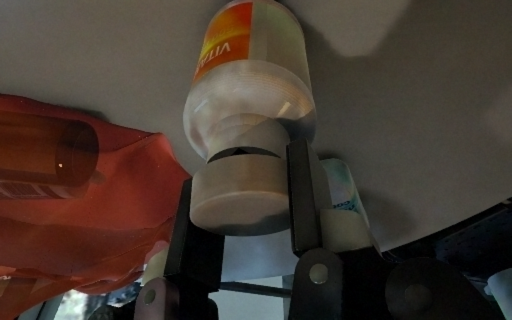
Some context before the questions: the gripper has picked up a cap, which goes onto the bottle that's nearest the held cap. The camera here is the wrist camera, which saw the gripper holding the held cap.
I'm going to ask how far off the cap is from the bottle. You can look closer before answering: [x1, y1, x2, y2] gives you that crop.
[170, 90, 350, 270]
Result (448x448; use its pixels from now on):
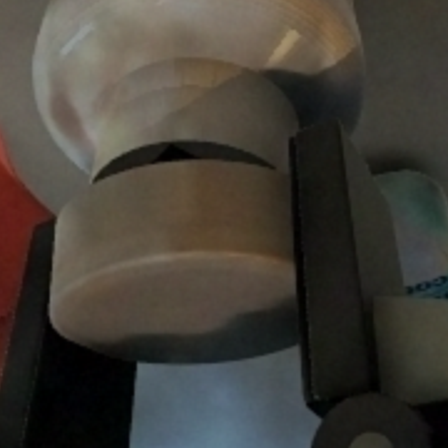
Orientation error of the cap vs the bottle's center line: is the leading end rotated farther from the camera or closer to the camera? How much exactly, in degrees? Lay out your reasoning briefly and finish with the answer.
Leading end at (194, 235)
10 mm back along its center line: (197, 300)
If it were straight, that would be at (191, 296)
The difference has a component of 4.2 px farther from the camera
At about 3.66 px/mm, that's 4.2 / 3.66 = 1.1 mm
Its tail end leans asin(1.1 / 10) = 6° that way, so its leading end points closer to the camera
So: closer, 6°
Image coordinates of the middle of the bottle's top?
(192, 210)
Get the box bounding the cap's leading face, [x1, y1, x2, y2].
[56, 159, 330, 290]
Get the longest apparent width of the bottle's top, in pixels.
210 px
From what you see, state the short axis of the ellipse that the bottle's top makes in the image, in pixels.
125 px
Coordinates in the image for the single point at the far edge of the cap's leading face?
(190, 290)
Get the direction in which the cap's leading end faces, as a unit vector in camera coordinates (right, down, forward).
[-0.05, -0.84, 0.54]
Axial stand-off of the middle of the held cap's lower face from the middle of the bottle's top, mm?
4.5 mm
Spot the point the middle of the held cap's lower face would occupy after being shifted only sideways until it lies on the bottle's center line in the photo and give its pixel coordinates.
(191, 235)
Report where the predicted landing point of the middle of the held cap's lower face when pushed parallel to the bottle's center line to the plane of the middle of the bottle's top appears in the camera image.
(195, 210)
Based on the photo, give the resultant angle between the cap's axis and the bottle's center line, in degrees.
8°
